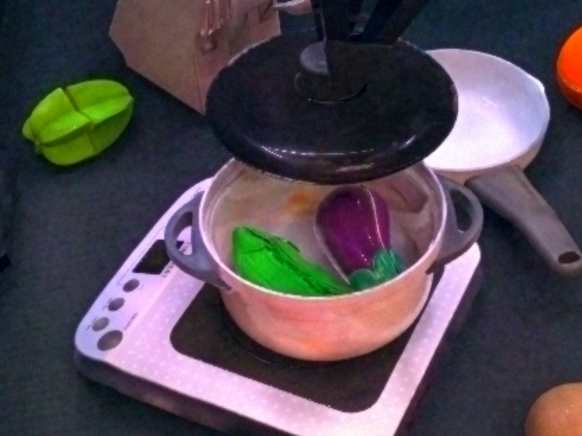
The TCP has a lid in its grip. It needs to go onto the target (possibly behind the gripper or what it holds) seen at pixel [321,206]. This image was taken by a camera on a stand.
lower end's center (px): (330, 104)
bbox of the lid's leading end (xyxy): [206, 37, 455, 186]
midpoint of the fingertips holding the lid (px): (340, 70)
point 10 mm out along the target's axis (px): (320, 190)
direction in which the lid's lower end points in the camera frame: [0.05, 0.66, 0.75]
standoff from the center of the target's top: 35.7 mm
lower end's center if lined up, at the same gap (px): (318, 146)
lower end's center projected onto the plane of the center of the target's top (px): (332, 164)

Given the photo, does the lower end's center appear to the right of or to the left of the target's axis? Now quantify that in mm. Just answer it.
6.4 mm right

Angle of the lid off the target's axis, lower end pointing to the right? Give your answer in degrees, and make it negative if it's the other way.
-2

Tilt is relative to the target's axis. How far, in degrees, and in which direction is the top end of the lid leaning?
2° to the right

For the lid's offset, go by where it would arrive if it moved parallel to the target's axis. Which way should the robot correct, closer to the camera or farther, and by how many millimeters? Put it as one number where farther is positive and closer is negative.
-29.1 mm

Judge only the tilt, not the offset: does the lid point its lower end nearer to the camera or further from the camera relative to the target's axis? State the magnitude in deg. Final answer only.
1° nearer
